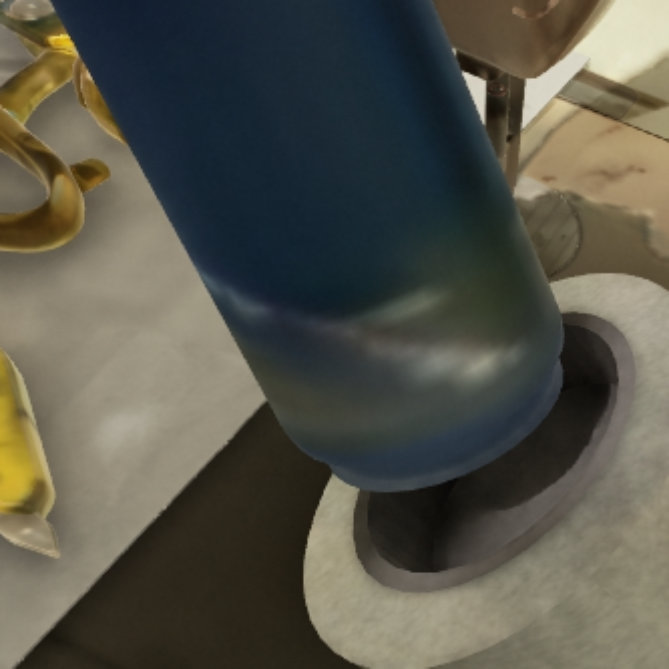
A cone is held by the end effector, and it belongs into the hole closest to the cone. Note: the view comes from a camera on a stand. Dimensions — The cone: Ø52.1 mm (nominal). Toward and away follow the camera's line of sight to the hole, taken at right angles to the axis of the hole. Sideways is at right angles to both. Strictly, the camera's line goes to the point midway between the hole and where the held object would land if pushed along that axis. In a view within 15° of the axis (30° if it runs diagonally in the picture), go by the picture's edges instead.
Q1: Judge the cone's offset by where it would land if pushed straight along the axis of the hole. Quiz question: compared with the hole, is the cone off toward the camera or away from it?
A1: Away from it
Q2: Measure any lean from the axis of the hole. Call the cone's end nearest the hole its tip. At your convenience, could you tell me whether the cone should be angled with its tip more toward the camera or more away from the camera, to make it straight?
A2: Toward
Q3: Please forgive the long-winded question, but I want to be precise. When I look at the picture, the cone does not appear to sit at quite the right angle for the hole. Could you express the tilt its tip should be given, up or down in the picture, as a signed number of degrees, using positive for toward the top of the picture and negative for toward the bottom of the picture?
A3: +17°
